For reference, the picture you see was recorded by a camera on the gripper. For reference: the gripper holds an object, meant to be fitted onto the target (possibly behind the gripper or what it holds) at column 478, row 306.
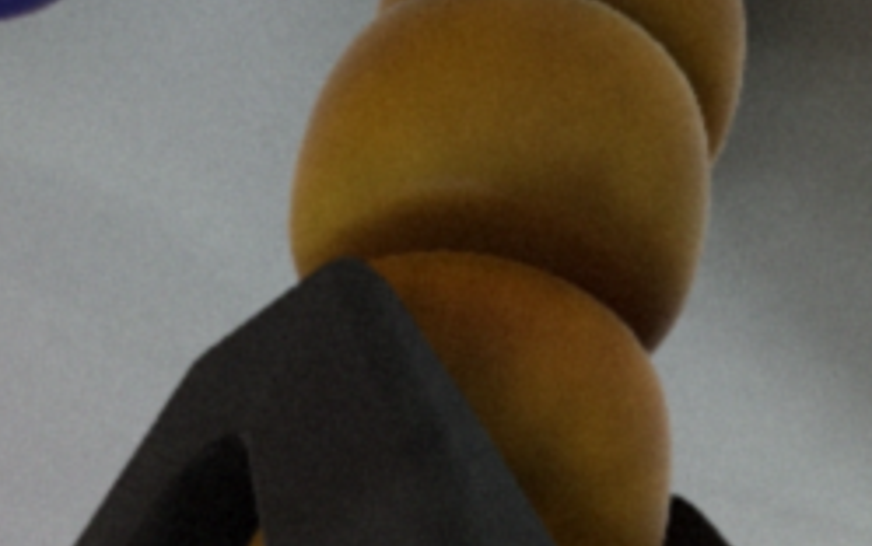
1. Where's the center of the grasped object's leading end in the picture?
(474, 366)
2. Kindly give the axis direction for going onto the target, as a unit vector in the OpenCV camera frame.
[0.17, -0.84, 0.52]
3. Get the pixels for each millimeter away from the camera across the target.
9.0
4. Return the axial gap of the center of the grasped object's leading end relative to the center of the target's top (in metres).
0.001 m
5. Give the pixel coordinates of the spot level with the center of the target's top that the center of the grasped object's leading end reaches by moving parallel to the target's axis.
(477, 354)
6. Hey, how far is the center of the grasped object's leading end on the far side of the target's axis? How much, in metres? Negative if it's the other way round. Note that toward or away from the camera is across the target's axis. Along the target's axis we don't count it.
0.005
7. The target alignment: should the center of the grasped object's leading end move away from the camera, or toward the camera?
Toward
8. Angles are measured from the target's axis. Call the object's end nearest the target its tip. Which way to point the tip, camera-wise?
Toward the camera.
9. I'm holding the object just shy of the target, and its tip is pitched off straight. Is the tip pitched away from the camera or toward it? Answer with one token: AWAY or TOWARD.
AWAY
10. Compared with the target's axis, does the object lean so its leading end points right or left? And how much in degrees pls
Right, 1 degree
